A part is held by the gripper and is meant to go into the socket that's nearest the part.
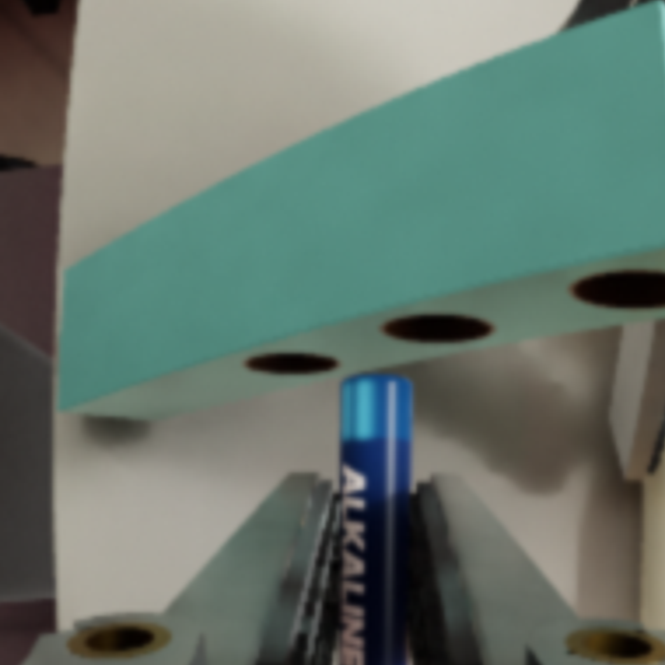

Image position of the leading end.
x=376, y=379
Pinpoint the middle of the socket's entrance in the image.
x=437, y=329
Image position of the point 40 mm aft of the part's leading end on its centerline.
x=373, y=657
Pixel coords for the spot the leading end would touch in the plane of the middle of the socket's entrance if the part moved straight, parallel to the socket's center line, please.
x=377, y=323
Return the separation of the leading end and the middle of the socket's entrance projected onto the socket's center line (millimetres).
8.4 mm
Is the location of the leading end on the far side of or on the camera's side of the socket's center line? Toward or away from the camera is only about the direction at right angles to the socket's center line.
Camera's side
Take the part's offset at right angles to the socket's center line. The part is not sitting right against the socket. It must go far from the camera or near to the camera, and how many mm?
Far from the camera, by 3.1 mm.
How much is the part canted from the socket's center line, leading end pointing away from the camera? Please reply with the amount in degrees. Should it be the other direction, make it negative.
-1
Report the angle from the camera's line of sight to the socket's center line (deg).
75°
